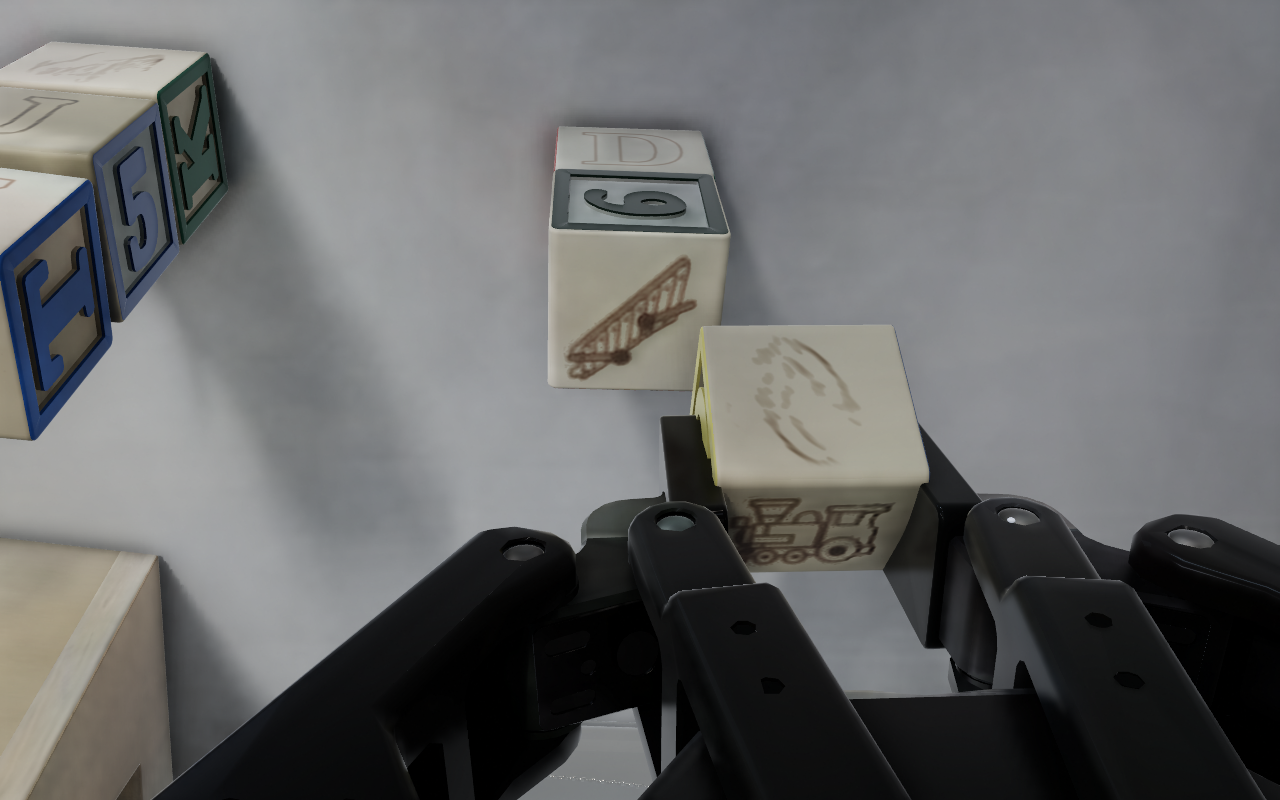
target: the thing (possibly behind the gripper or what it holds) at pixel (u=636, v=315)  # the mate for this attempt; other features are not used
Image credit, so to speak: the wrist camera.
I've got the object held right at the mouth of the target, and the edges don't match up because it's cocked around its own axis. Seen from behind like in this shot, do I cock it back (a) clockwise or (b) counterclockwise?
a
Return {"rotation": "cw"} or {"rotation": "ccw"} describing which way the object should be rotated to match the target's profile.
{"rotation": "cw"}
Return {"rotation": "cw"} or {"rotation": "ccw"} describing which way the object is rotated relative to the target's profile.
{"rotation": "ccw"}
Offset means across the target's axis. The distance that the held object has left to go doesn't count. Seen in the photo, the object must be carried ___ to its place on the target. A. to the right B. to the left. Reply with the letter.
B
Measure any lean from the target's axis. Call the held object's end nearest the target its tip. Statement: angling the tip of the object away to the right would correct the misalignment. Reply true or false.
false
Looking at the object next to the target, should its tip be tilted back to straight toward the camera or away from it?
Its tip should be tilted back away from the camera.
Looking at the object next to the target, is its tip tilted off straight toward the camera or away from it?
Its tip is tilted off toward the camera.
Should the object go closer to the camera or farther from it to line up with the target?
Closer
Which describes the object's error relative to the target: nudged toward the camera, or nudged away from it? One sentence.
It's nudged away from the camera.
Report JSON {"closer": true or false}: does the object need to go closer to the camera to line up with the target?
{"closer": true}
